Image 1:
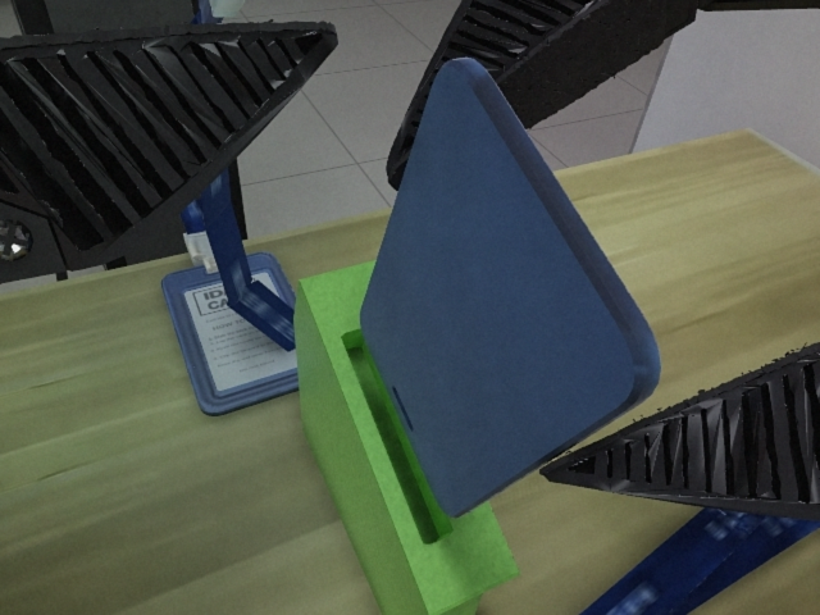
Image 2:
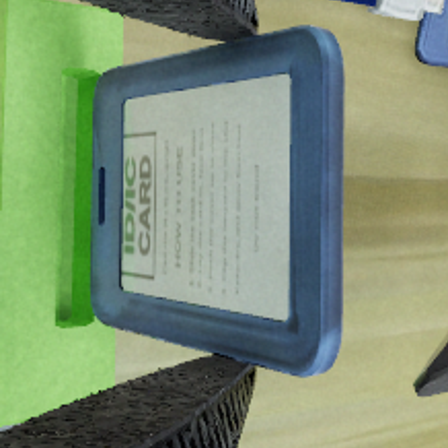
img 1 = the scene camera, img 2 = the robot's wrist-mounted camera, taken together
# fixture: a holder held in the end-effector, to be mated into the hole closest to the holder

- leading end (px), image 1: [404, 414]
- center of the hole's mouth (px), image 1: [394, 428]
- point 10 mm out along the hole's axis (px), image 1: [400, 419]
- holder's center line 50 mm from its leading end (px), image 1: [448, 346]
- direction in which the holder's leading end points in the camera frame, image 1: [-0.21, 0.47, 0.86]
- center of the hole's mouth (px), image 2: [78, 196]
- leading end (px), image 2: [99, 196]
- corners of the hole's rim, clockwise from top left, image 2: [62, 66], [100, 70], [93, 325], [54, 329]
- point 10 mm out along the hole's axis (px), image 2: [92, 196]
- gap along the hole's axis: 15.5 mm
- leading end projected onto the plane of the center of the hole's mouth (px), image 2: [77, 197]
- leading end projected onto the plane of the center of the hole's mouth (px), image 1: [394, 428]

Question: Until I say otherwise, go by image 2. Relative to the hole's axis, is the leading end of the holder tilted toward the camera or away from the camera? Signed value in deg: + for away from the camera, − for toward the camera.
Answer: 1

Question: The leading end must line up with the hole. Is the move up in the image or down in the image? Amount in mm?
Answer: up, 0.1 mm

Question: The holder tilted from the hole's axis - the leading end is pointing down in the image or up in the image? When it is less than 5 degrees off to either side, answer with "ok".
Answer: ok

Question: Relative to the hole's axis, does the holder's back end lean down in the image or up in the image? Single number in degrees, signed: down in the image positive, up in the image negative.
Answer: 1

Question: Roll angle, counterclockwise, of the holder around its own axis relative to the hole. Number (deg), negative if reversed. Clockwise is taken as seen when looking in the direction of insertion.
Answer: 1

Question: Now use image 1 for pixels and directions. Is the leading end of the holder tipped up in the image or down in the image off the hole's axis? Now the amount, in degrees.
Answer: down, 1 degree

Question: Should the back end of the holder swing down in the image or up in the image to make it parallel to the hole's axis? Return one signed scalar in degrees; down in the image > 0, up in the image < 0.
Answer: 1
